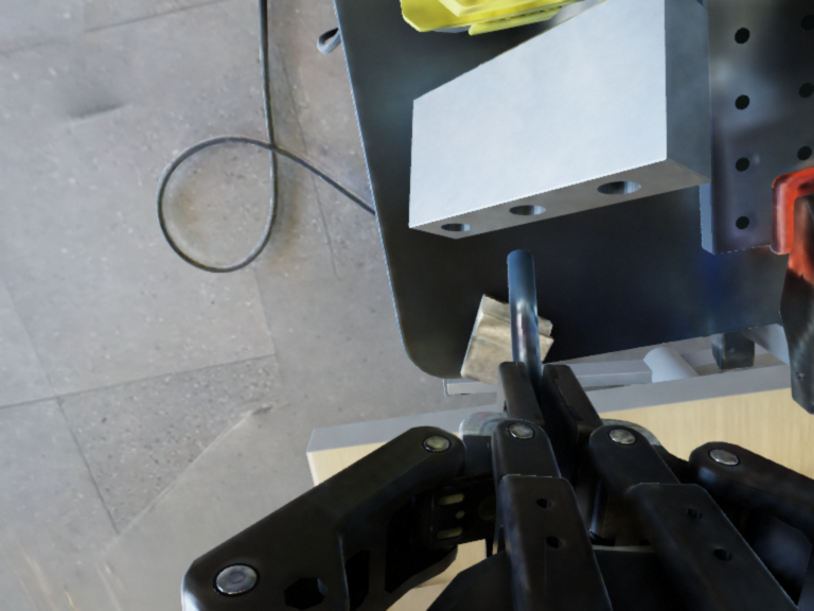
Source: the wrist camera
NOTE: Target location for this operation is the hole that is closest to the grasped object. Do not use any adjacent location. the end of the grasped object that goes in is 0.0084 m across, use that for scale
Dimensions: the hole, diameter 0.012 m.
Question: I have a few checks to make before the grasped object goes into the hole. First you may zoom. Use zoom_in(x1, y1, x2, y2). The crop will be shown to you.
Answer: zoom_in(420, 140, 600, 320)
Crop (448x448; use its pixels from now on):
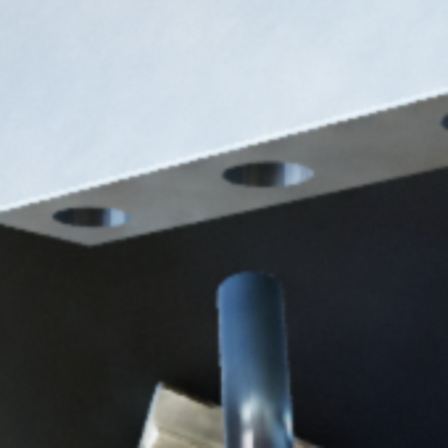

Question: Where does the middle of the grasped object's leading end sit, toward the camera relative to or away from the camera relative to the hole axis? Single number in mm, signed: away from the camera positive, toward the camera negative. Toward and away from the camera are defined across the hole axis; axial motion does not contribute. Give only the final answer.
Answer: -1.7

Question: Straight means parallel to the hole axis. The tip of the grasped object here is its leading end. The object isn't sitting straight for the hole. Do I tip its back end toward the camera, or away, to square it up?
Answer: Away

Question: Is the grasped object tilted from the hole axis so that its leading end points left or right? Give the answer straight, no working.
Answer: Left
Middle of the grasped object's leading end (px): [249, 289]
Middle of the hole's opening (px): [267, 174]
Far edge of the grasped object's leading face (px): [250, 308]
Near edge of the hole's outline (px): [267, 161]
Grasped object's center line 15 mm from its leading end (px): [255, 384]
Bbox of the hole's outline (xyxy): [222, 161, 313, 186]
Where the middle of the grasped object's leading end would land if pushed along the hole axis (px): [251, 171]
